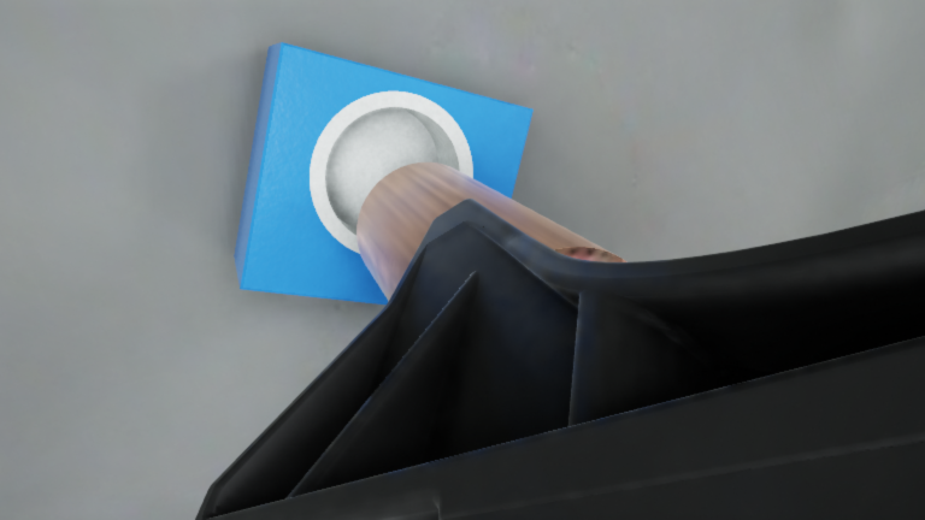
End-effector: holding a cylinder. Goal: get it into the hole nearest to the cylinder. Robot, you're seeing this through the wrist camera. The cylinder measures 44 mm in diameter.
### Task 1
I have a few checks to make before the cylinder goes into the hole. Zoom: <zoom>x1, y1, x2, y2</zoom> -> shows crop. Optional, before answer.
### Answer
<zoom>190, 40, 620, 470</zoom>
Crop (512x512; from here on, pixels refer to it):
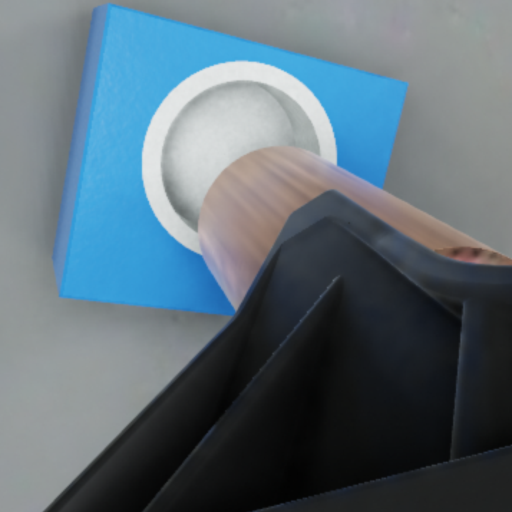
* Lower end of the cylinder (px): x=277, y=225
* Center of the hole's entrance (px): x=243, y=165
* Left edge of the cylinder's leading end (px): x=197, y=232
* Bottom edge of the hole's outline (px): x=246, y=244
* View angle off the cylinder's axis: 22 degrees
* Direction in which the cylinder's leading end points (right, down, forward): [-0.33, -0.30, 0.89]
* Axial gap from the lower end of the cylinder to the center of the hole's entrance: 8 mm
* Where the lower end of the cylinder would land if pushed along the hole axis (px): x=269, y=219
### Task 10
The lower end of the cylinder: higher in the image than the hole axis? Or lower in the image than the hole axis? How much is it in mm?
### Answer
16 mm lower
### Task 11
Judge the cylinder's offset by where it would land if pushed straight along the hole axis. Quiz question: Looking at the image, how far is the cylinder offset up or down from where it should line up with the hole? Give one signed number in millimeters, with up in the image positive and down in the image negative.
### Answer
-16 mm
